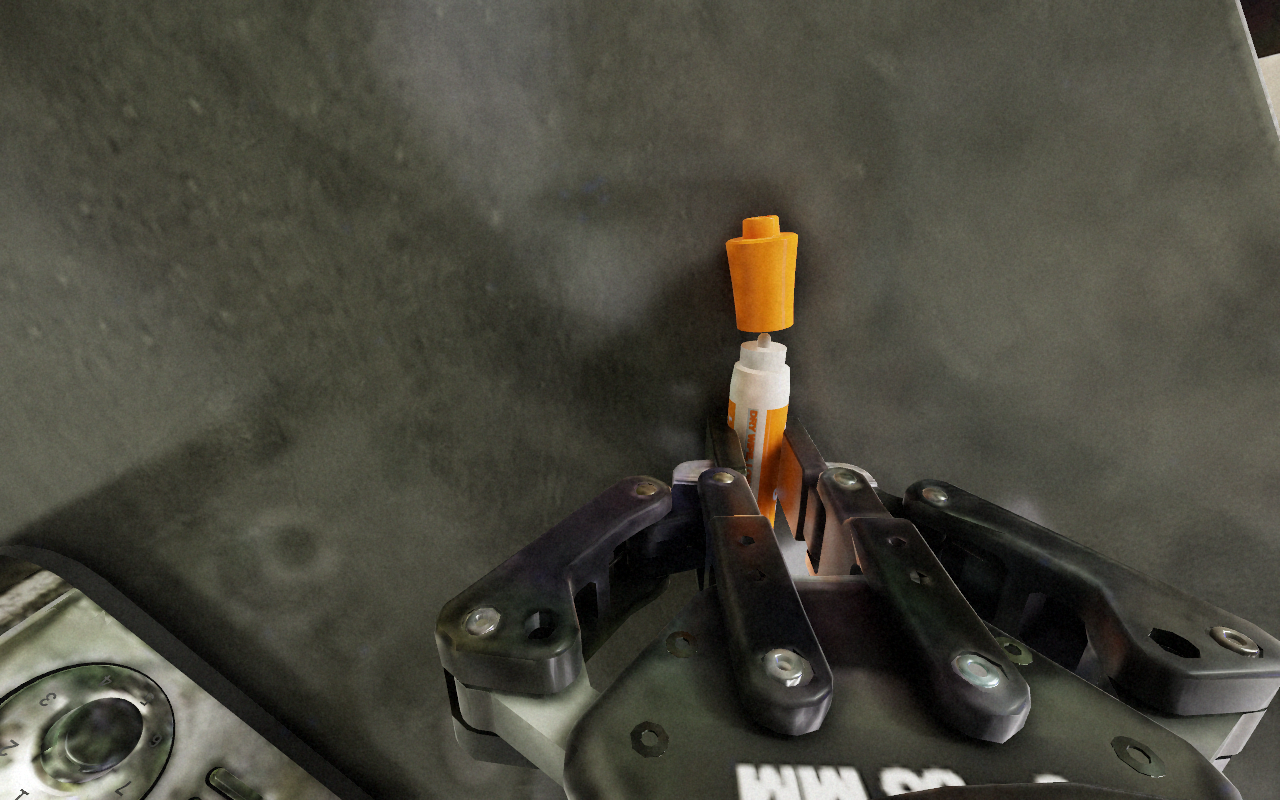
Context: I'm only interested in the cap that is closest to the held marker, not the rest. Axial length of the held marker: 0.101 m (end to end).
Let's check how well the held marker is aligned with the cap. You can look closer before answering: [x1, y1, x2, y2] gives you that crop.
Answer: [640, 300, 840, 500]
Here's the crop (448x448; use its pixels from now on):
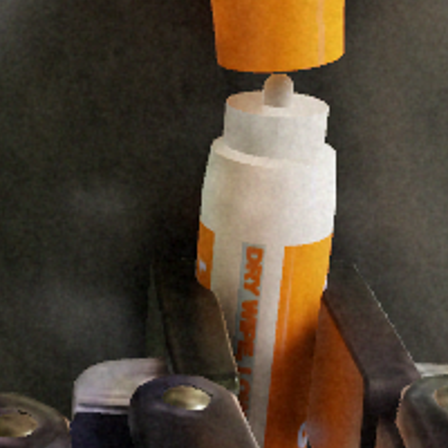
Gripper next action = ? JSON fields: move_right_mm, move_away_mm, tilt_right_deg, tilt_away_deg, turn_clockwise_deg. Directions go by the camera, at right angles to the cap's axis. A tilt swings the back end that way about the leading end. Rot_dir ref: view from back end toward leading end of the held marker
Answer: {"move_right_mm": 0.0, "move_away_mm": 0.0, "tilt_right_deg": 8, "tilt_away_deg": 1, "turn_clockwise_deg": 0}
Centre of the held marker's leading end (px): [280, 73]
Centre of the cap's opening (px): [279, 56]
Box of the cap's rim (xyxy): [223, 42, 337, 70]
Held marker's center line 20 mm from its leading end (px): [265, 221]
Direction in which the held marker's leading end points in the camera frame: [0.01, -0.93, -0.37]
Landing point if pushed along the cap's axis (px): [279, 56]
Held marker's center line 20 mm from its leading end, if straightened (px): [286, 221]
